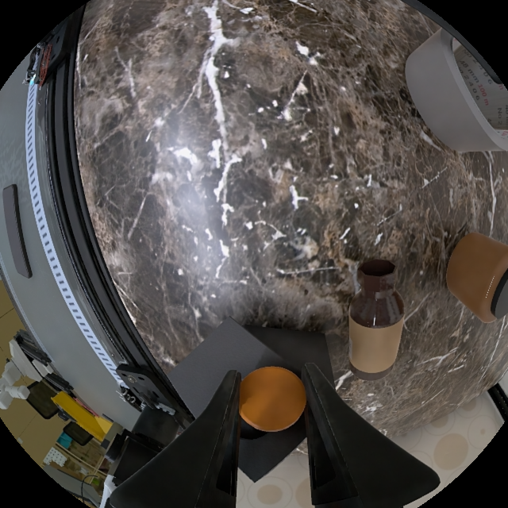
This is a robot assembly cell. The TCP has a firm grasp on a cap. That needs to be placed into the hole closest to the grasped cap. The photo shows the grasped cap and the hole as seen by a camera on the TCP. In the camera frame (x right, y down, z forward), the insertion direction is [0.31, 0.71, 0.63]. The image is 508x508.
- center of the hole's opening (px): x=246, y=408
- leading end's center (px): x=271, y=402
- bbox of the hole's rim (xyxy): [215, 378, 279, 440]
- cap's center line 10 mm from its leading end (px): x=271, y=398
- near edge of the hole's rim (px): x=277, y=419
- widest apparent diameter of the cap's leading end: 64 px
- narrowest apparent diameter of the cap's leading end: 57 px
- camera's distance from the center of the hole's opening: 12.3 cm
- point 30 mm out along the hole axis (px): x=222, y=401
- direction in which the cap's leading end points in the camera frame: [0.11, 0.79, 0.61]
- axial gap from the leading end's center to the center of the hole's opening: 3.6 mm
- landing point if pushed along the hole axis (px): x=273, y=402
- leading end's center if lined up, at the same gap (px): x=243, y=408

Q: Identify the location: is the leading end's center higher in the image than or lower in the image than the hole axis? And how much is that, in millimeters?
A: 8.1 mm higher

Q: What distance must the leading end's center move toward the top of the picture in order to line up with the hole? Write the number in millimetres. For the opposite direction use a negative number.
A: -8.1

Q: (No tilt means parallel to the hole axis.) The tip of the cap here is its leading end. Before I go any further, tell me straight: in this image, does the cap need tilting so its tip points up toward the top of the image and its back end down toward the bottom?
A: Yes

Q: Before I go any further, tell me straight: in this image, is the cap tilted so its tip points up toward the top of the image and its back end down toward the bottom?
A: No

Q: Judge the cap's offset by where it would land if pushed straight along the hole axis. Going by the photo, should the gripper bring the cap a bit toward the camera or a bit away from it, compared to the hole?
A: A bit away from the camera, 13.1 mm.

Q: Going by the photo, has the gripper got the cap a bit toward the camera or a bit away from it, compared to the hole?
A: A bit toward the camera, 13.1 mm.

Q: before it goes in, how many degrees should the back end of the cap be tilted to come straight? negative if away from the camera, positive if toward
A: -9°

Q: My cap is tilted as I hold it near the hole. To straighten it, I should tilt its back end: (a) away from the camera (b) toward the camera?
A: a
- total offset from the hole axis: 15.4 mm
